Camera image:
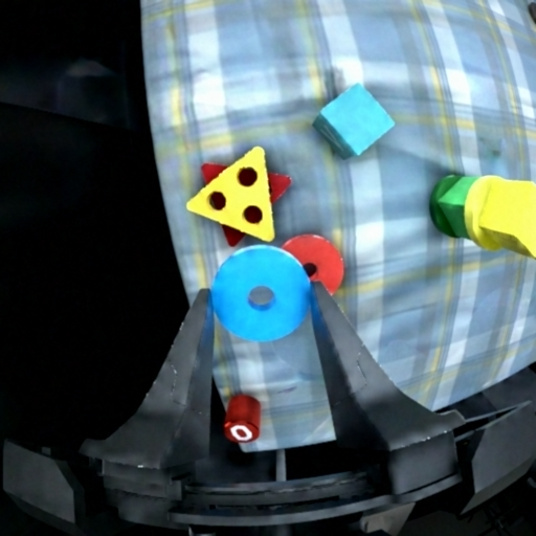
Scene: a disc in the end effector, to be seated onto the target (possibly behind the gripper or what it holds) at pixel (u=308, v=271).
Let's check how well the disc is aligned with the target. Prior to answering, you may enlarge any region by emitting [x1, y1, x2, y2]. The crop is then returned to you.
[110, 130, 360, 380]
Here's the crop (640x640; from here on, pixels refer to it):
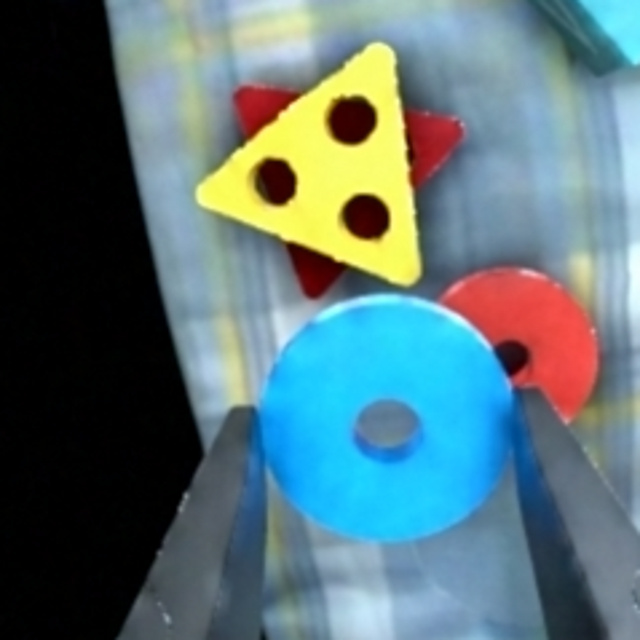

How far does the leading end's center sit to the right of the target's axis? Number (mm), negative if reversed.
-27

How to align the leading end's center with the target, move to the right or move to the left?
right

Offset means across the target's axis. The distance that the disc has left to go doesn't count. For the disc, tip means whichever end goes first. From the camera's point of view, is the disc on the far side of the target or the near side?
The near side

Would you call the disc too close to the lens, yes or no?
Yes

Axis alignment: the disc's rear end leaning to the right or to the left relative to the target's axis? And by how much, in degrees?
3° right
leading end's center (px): (386, 415)
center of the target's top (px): (509, 363)
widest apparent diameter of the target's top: 182 px
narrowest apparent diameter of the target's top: 171 px
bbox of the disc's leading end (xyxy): [264, 294, 507, 521]
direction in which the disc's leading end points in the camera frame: [-0.05, -0.28, 0.96]
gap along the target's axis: 43 mm
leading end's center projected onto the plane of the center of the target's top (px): (393, 349)
